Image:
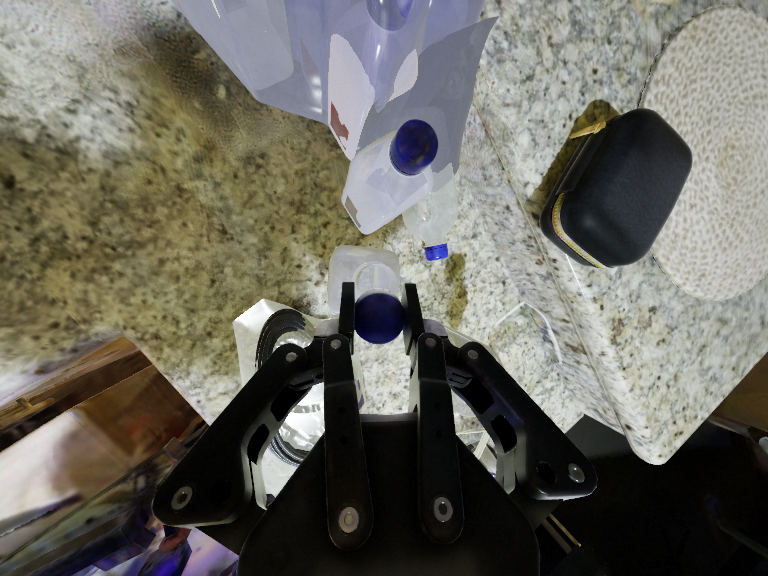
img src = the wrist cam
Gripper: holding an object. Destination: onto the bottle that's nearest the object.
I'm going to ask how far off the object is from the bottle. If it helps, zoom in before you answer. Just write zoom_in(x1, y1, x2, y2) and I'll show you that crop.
zoom_in(320, 250, 460, 390)
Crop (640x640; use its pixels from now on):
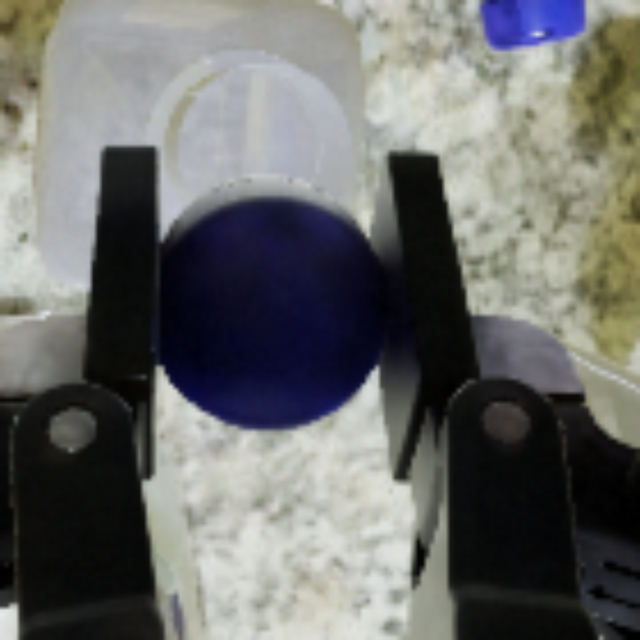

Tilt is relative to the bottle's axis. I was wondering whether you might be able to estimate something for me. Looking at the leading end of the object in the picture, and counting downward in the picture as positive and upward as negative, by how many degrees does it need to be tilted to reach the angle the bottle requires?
+5.4°

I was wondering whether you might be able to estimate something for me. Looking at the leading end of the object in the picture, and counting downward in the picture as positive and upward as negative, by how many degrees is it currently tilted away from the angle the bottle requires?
-5.4°

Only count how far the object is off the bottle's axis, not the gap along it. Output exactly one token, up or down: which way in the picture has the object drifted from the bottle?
down

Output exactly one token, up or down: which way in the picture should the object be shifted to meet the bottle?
up

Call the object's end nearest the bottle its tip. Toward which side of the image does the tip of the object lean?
Right

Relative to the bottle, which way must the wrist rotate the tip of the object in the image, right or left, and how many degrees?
Left, 9.7 degrees

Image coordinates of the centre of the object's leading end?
(263, 284)

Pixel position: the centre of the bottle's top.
(266, 152)

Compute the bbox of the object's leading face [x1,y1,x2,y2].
[152, 174, 373, 390]

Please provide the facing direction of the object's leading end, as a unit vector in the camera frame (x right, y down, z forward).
[-0.08, -0.17, 0.98]

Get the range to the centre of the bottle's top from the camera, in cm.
15.9 cm

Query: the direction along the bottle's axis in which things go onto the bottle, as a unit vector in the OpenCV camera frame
[-0.25, -0.07, 0.97]

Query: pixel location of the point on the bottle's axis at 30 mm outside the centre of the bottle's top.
(322, 165)

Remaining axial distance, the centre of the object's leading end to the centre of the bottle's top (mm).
Hard to tell from nearly end-on: roughly 0 to 14 mm. A side view would help.

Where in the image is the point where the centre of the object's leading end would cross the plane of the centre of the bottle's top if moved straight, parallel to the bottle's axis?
(250, 273)
